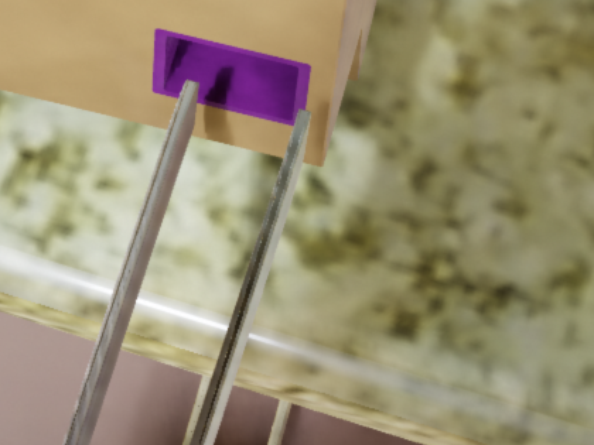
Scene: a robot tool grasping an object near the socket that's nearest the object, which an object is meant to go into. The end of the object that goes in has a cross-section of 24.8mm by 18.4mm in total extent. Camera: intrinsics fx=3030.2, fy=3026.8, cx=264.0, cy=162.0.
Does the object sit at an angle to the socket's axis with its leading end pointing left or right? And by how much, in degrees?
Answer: right, 1°
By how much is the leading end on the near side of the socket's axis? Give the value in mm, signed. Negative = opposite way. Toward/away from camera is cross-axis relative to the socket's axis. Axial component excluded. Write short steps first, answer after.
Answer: Leading end at [245, 117], socket at [230, 78]
Gap along the axis ≈ 10.2 mm
Pushed straight in, it lands at [258, 74]
Its miss has a component of 12.3 px to the near side
Scale that way ≈ 2.75 px/mm
Offset = 12.3 / 2.75 = 4.5 mm
Final answer: 4.5
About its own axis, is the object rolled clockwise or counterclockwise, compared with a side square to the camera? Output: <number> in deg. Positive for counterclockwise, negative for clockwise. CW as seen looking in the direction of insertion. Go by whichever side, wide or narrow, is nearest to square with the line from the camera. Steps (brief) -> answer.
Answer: Across its leading end, its midline runs from [183, 101] to [308, 134]
Square to the camera, that would run from [184, 97] to [307, 138]
So it's rolled about 6° counterclockwise
Final answer: 6
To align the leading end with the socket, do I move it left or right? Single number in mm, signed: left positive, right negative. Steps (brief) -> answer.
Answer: Leading end at [245, 117], socket at [230, 78]
Gap along the axis ≈ 10.2 mm
Pushed straight in, it lands at [258, 74]
Its miss has a component of 26.2 px right
Scale that way ≈ 5.18 px/mm
Offset = 26.2 / 5.18 = 5.1 mm
Final answer: 5.1
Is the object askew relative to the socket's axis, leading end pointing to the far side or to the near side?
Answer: far side
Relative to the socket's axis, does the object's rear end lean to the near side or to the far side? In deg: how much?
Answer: near side, 4°
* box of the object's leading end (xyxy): [181, 76, 312, 158]
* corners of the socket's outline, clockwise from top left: [166, 35], [298, 67], [292, 121], [163, 90]
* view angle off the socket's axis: 58°
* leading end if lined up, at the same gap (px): [217, 121]
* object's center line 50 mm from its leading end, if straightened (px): [179, 342]
